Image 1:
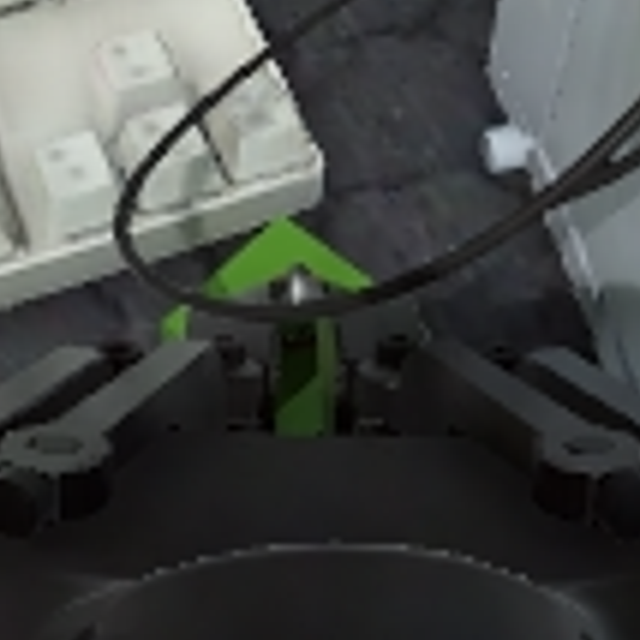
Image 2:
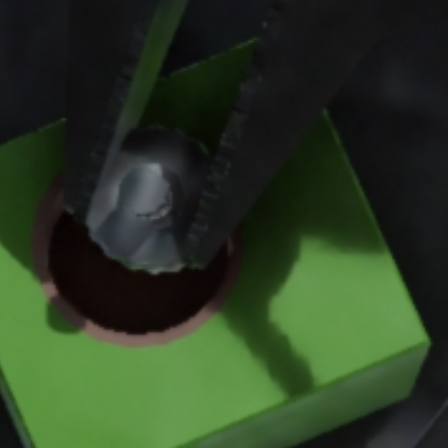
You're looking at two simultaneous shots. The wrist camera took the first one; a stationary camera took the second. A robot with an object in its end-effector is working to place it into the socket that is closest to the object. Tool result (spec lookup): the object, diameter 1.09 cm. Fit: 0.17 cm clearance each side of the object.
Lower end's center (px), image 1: [294, 316]
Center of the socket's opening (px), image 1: [296, 310]
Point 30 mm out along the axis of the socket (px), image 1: [301, 220]
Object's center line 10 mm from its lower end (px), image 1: [297, 281]
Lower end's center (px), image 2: [159, 202]
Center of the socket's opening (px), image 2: [137, 242]
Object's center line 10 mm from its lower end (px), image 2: [145, 193]
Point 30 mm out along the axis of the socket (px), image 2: [134, 163]
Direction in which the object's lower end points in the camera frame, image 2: [0.06, -0.01, 1.00]
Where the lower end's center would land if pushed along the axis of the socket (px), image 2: [159, 210]
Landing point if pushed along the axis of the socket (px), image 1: [294, 325]
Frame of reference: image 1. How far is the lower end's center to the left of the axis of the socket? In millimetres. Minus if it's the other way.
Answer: 0.3
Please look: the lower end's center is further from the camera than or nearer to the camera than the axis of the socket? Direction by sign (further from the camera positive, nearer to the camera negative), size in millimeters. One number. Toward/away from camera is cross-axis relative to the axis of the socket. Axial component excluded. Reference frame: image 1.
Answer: -3.0
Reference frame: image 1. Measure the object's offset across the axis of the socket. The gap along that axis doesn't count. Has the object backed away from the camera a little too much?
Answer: No
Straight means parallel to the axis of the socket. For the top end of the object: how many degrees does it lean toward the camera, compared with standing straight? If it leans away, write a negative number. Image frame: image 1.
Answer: -9°
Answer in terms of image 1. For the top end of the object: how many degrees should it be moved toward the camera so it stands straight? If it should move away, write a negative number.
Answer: +9°
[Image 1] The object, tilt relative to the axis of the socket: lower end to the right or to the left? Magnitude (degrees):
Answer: 1 degree left
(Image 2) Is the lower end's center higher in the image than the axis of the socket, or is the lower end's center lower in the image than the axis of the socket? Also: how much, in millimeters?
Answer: 2.5 mm higher
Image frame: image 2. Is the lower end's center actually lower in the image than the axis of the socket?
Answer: No
